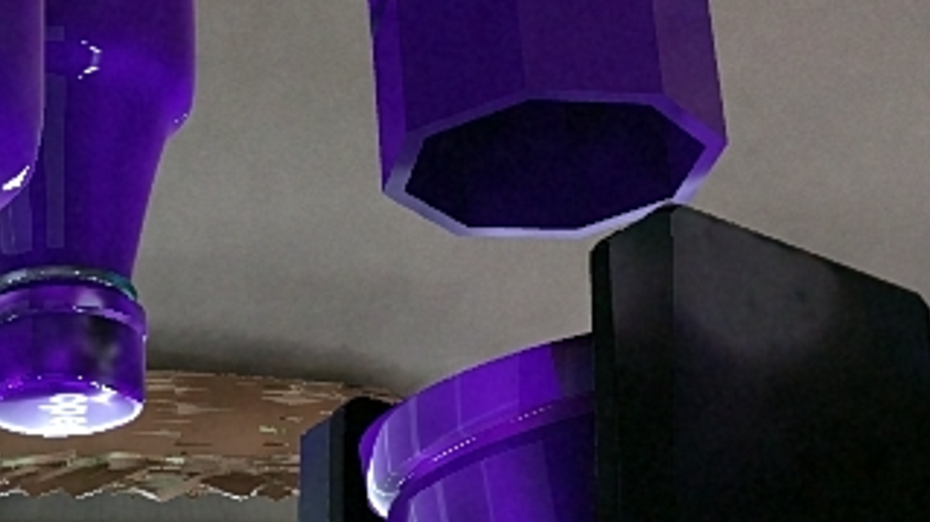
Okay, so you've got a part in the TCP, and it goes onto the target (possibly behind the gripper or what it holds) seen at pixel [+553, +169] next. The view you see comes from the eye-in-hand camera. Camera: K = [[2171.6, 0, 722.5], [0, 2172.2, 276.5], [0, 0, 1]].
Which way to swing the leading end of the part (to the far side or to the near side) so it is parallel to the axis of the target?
far side
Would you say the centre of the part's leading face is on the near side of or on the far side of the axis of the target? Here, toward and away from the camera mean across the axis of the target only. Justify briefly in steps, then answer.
Leading end at (581,402), target at (553,169)
Gap along the axis ≈ 18.1 mm
Pushed straight on, it lands at (555,154)
Its miss has a component of 14.4 px to the near side
Scale that way ≈ 6.43 px/mm
Offset = 14.4 / 6.43 = 2.2 mm
=> near side
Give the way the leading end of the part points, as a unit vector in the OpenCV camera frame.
[-0.25, -0.92, 0.30]
